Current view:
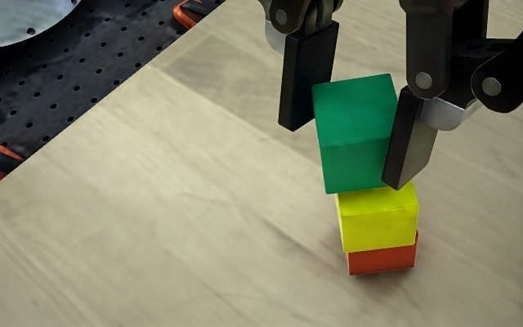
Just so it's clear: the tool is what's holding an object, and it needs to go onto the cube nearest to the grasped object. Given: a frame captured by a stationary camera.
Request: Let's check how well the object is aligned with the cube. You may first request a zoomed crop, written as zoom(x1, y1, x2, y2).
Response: zoom(250, 60, 460, 270)
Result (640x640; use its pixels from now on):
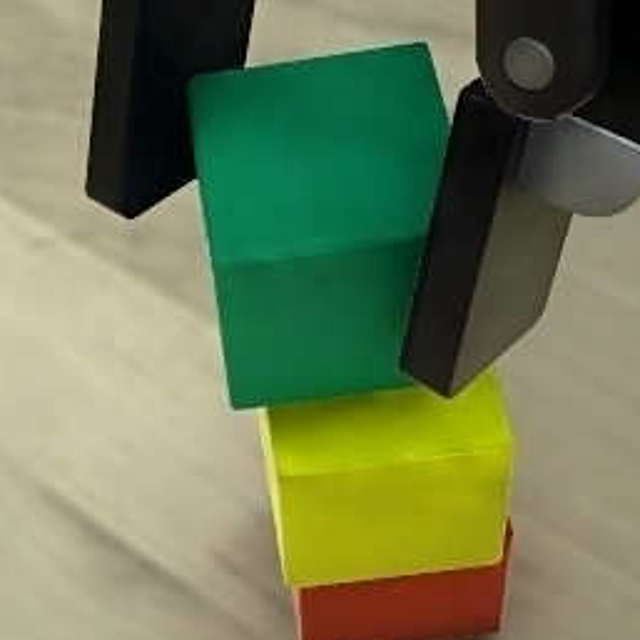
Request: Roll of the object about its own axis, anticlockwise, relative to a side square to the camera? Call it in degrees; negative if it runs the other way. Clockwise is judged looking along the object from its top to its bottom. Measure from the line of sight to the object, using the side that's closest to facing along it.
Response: +7
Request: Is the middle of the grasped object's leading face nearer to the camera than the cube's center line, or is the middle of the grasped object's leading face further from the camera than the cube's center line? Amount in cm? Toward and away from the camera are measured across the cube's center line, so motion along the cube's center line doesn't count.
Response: 0.70 cm further
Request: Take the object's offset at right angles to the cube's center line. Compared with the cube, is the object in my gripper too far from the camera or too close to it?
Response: It's too far from the camera.
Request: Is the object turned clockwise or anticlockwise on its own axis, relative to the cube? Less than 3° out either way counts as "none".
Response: none
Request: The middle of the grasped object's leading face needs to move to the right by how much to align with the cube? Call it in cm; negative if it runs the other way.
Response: +0.54
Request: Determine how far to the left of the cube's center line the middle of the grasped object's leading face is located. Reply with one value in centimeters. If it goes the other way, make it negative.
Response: +0.54
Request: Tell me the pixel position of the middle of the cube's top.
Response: (375, 360)
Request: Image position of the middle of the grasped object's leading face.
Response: (331, 302)
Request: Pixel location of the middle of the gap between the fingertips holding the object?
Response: (305, 266)
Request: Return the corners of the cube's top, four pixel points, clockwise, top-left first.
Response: (244, 282), (466, 252), (518, 447), (276, 477)
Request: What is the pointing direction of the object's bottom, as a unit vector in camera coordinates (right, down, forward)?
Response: [0.16, 0.59, 0.79]
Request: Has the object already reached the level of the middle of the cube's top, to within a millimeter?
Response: No
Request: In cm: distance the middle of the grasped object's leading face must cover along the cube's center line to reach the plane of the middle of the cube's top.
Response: 0.30 cm
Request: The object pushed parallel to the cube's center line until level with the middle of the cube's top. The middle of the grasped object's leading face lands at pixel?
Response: (331, 316)
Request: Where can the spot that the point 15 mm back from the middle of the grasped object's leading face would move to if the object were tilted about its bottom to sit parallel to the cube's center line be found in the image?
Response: (328, 226)
